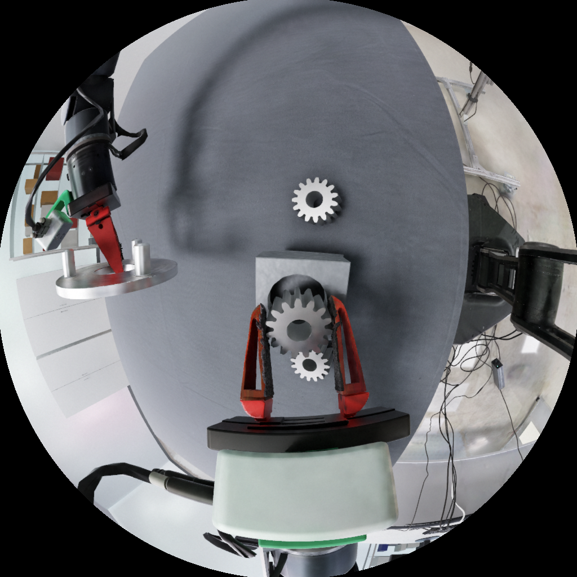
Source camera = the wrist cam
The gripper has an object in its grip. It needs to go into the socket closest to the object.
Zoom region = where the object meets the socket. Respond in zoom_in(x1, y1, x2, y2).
zoom_in(240, 240, 360, 360)
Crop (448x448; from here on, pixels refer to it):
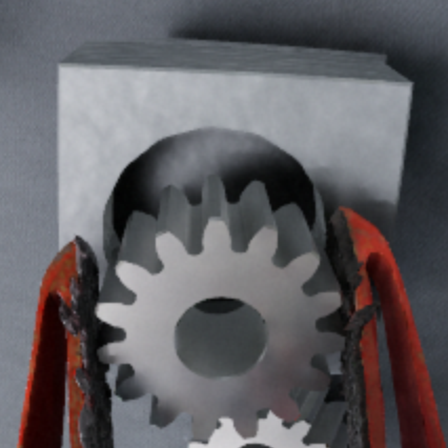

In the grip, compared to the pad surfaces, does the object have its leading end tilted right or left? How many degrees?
left, 0.6°

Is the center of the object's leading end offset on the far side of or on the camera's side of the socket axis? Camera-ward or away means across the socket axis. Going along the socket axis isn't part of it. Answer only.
far side

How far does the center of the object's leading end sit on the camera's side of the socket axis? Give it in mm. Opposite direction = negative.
-8.1
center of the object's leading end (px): [217, 278]
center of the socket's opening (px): [214, 237]
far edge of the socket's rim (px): [216, 335]
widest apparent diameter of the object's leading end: 215 px
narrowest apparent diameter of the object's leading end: 197 px
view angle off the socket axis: 22.1°
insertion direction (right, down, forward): [0.04, -0.30, 0.95]
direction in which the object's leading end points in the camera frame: [0.02, -0.28, 0.96]
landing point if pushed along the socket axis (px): [217, 275]
